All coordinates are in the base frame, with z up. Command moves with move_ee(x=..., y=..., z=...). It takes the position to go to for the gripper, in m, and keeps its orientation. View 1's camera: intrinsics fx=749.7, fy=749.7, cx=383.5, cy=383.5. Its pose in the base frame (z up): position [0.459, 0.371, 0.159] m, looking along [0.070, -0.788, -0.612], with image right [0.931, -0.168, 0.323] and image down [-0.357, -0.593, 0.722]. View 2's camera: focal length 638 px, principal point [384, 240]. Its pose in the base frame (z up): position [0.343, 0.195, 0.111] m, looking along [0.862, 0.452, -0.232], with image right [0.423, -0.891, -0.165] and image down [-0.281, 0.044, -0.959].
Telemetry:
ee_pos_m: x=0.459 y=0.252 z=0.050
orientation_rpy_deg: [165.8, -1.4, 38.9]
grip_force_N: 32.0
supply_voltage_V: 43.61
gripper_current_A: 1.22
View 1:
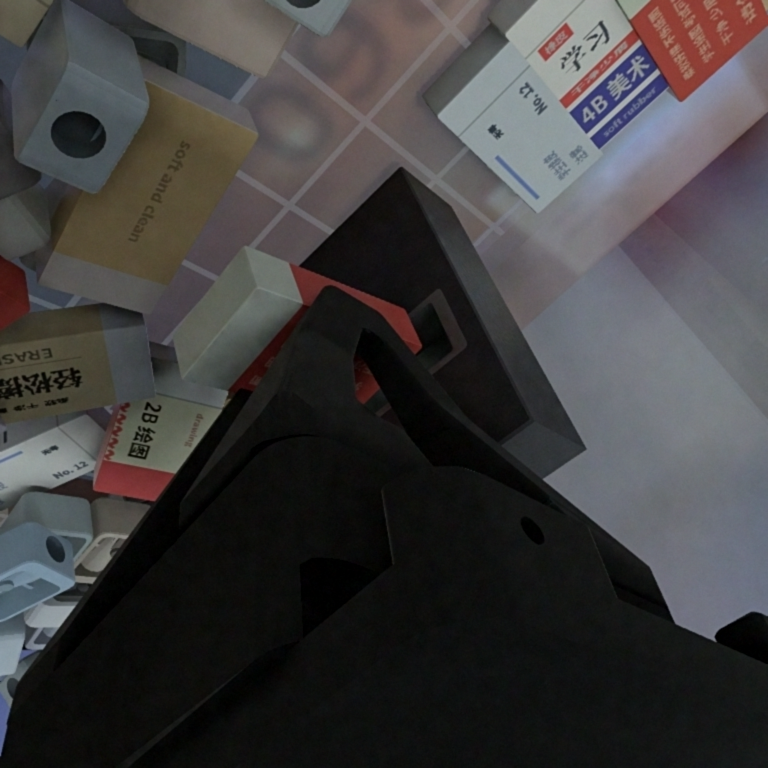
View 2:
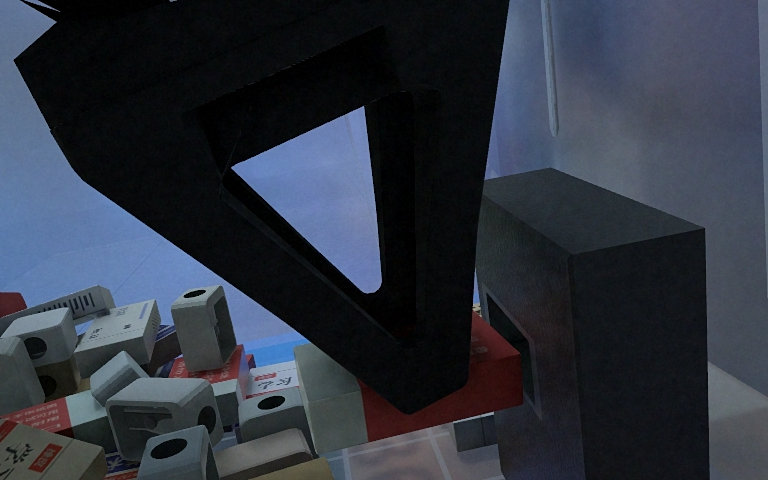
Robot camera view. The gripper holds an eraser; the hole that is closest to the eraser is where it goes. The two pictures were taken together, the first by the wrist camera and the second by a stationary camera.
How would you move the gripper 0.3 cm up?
move_ee(x=0.459, y=0.252, z=0.053)
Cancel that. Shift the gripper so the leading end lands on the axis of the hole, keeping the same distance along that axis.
move_ee(x=0.461, y=0.253, z=0.050)
